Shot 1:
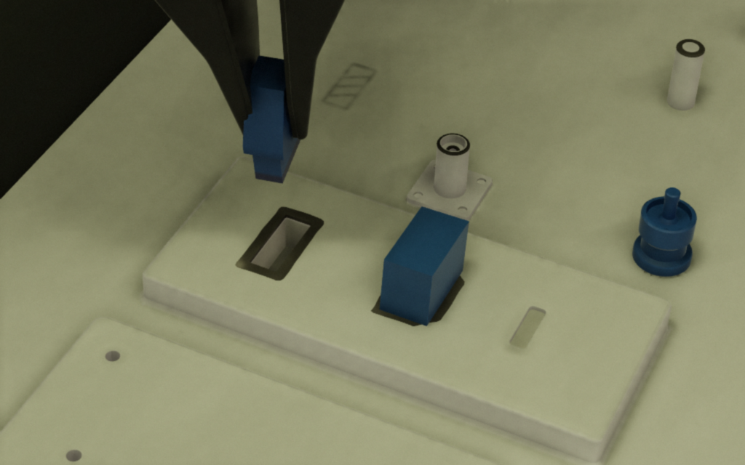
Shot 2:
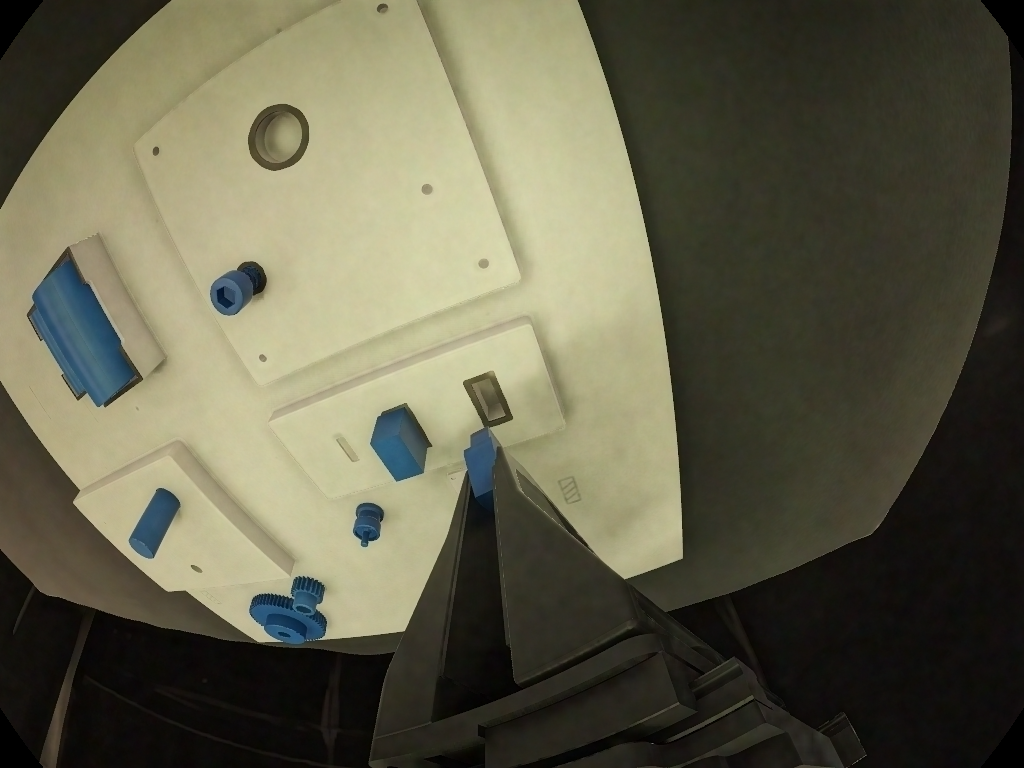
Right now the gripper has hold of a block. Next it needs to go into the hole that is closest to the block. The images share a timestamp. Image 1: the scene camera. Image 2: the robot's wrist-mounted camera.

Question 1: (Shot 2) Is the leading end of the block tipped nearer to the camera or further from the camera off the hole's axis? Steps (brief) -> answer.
If it were straight, the block would be seen about 42° from end-on
It's seen about 34° from end-on
Its back end leans 42 - 34 = 8° nearer to the camera, so its leading end points further from the camera
Final answer: further
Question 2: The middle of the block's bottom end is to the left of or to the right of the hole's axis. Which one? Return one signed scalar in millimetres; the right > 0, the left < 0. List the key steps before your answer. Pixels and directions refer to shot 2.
Leading end at (493, 450), hole at (489, 401)
Gap along the axis ≈ 28.9 mm
Pushed straight in, it lands at (488, 400)
Its miss has a component of 0.5 px to the left
Scale that way ≈ 2.62 px/mm
Offset = 0.5 / 2.62 = 0.2 mm
Final answer: -0.2
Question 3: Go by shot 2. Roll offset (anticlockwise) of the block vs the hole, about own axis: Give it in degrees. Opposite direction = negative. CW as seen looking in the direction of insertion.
+10
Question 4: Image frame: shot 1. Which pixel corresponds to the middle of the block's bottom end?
(280, 152)
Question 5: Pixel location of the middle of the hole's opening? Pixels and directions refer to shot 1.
(281, 242)
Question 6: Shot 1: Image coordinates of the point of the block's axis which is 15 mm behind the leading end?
(275, 107)
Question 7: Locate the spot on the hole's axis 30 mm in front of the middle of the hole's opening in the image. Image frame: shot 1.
(280, 148)
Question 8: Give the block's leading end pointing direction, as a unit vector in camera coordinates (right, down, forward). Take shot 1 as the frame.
[0.05, 0.66, 0.75]
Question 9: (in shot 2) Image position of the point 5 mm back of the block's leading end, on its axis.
(494, 459)
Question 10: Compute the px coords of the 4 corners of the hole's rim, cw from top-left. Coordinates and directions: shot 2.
(470, 384), (489, 377), (506, 416), (488, 422)
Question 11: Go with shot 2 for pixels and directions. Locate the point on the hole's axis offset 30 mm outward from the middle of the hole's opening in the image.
(494, 453)
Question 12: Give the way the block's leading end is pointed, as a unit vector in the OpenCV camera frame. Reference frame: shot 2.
[-0.08, -0.42, 0.91]
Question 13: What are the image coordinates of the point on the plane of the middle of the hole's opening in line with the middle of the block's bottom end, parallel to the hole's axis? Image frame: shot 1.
(281, 243)
